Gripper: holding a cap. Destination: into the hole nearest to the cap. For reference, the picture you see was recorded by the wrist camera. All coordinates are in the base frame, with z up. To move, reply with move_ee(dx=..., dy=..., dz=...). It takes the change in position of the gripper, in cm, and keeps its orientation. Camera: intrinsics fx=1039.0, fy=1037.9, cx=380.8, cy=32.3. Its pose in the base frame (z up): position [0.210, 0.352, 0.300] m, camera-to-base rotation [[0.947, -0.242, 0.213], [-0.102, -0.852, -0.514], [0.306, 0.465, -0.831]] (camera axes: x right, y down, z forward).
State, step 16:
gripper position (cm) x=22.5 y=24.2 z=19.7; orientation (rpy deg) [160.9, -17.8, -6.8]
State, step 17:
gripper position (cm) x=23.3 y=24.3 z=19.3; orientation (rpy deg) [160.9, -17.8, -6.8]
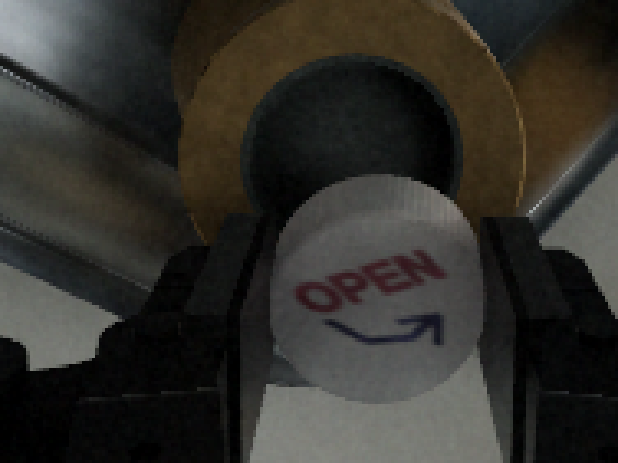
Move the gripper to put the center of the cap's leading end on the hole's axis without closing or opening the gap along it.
move_ee(dx=-0.1, dy=1.3, dz=-0.5)

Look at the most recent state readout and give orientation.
[160.9, -17.8, -6.8]

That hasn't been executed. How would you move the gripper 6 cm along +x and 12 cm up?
move_ee(dx=6.0, dy=0.0, dz=12.0)

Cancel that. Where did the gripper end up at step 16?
x=22.5 y=24.2 z=19.7
